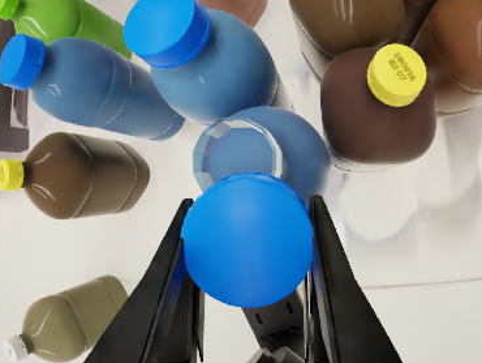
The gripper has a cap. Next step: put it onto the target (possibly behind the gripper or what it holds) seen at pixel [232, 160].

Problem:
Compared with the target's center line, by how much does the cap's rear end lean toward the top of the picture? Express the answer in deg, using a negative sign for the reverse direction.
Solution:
-5
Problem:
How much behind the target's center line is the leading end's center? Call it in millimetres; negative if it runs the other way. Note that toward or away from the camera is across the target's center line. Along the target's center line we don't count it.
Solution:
-8.5
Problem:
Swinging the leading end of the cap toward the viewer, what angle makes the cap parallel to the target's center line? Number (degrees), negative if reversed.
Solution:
10
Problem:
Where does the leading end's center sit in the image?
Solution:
[250, 232]
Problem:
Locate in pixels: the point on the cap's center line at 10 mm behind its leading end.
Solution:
[248, 239]
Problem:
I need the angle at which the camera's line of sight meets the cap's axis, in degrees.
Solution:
14
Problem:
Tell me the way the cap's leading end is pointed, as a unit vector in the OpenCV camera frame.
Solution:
[0.14, -0.15, 0.98]
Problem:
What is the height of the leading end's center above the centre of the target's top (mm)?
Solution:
12.6
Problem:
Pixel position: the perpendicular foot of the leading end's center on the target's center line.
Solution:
[221, 157]
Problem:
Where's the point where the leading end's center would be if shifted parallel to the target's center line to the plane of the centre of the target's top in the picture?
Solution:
[258, 228]
